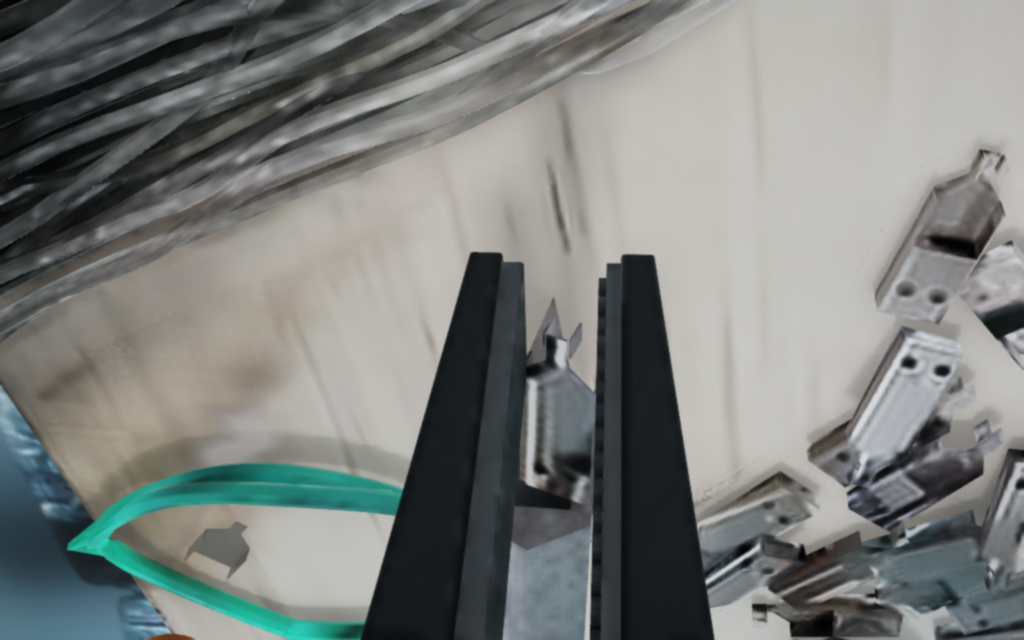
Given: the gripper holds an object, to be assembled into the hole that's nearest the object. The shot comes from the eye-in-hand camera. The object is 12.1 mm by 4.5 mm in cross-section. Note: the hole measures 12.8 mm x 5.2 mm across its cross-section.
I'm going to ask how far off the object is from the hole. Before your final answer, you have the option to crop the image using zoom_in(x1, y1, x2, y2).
zoom_in(350, 280, 670, 600)
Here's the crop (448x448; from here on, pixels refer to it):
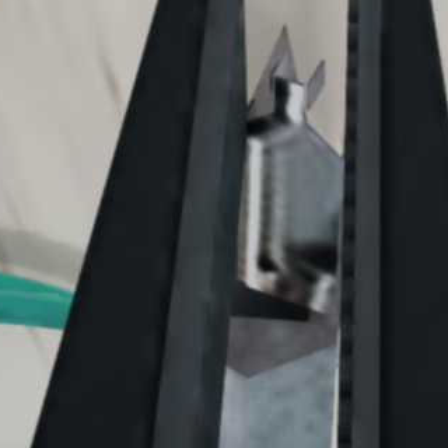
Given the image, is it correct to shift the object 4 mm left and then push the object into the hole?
No. Turn the object 19 degrees counterclockwise, as seen from its back end. Then make that move, and guide it straight in.
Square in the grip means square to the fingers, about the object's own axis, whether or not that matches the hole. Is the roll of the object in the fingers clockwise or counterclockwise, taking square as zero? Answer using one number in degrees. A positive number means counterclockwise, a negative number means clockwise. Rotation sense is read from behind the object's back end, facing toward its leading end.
-21
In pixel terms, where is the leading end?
(293, 286)
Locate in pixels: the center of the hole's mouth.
(255, 300)
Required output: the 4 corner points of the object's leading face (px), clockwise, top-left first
(253, 256), (349, 288), (334, 317), (237, 283)
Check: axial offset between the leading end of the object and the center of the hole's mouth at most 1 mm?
no
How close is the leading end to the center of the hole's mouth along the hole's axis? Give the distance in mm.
3 mm
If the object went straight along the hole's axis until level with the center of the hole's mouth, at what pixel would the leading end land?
(293, 301)
